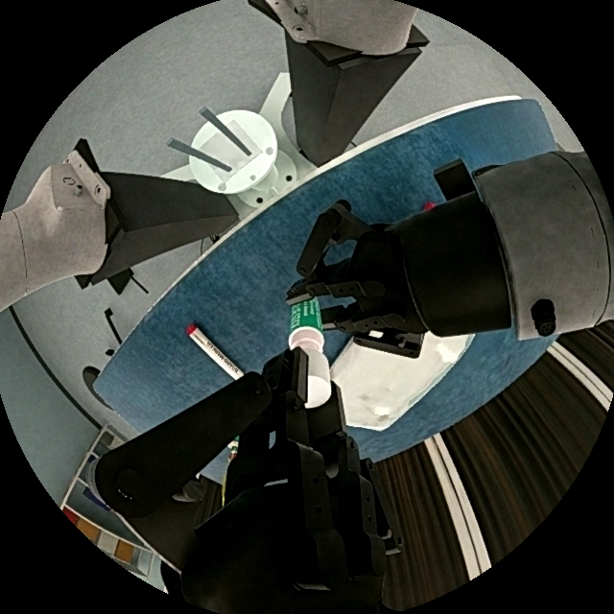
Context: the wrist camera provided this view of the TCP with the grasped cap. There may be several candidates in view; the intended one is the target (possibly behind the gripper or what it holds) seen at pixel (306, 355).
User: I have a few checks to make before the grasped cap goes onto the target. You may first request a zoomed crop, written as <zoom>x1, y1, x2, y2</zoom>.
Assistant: <zoom>250, 320, 350, 420</zoom>
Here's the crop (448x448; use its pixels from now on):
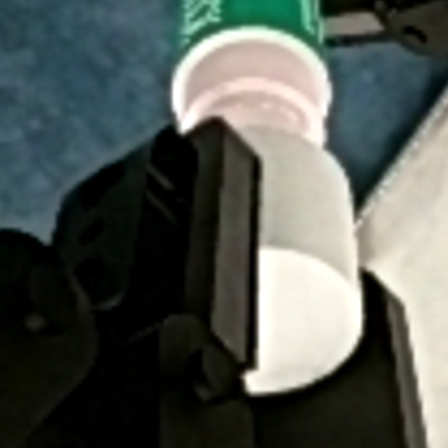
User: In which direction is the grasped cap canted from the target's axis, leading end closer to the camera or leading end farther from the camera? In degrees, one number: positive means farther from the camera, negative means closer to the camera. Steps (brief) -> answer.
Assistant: If it were straight, the grasped cap would be seen about 40° from end-on
It's seen about 39° from end-on
Its tail end leans 40 - 39 = 1° closer to the camera, so its leading end points farther from the camera
So: 1
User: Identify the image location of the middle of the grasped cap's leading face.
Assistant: (254, 203)
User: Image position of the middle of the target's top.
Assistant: (252, 157)
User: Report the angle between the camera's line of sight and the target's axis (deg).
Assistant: 37
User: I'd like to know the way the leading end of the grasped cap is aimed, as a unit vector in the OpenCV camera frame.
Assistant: [0.00, -0.40, 0.92]
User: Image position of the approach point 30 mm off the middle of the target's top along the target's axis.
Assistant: (255, 299)
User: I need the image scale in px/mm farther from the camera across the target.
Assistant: 5.3
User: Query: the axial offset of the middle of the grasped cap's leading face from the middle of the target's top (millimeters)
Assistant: 13.2
